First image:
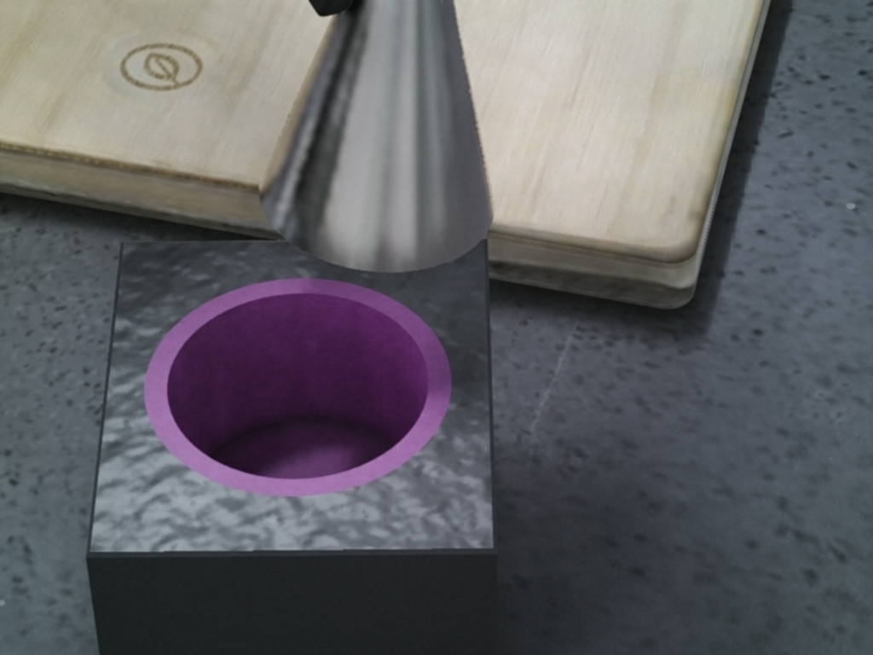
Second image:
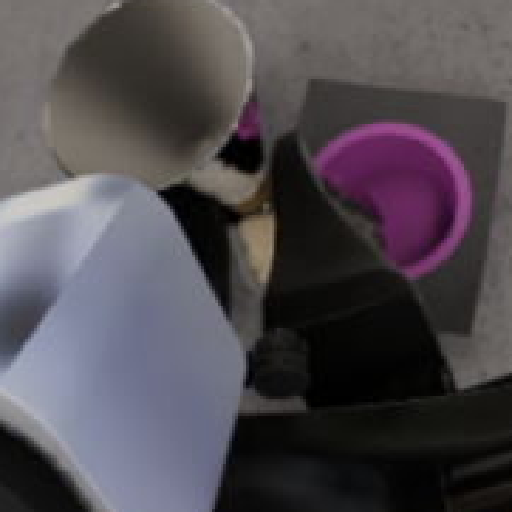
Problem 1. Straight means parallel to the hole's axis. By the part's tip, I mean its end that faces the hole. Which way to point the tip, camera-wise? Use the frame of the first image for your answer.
Away from the camera.
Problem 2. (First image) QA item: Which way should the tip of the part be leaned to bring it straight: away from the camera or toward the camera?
The tip should be leaned 3.4° away from the camera.
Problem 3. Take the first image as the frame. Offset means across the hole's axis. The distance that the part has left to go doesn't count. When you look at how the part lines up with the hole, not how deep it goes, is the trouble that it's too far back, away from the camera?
Yes
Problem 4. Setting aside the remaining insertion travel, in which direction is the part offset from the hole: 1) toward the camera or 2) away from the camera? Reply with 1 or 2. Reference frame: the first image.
2
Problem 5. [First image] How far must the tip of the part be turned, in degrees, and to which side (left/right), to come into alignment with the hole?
6.2 degrees, right
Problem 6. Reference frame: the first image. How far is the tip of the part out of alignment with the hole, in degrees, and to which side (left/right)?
6.2 degrees, left
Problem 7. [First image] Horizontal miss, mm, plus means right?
17.2 mm
